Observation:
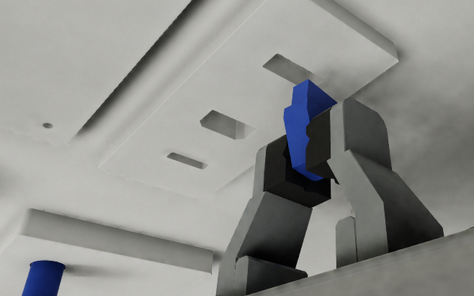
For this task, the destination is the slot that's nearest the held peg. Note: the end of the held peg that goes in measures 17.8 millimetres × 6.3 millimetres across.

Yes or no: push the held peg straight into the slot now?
No. Tilt the held peg's back end 8° to the right, pivoting on its leading end. Roll it 7° anticlockwise, as seen from its back end. Shift the held peg 7.3 mm to the left and 1.0 mm toward the viewer. Then push it straight in.

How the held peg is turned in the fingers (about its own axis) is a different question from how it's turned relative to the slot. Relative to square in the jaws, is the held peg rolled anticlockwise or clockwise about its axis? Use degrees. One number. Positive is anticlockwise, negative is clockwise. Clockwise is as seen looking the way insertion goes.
-6

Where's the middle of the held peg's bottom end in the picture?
x=319, y=97

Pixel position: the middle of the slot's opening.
x=294, y=73

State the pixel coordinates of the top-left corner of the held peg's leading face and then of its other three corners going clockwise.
x=293, y=87, x=308, y=78, x=344, y=108, x=329, y=115

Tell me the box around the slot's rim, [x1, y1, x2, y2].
[261, 53, 324, 91]

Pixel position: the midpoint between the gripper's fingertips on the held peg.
x=318, y=127

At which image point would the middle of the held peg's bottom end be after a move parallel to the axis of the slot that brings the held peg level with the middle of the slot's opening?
x=316, y=73

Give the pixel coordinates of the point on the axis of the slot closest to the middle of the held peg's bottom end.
x=296, y=98

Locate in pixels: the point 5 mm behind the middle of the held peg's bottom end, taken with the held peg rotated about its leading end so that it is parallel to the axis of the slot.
x=320, y=110

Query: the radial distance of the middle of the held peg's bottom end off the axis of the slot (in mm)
7.3 mm
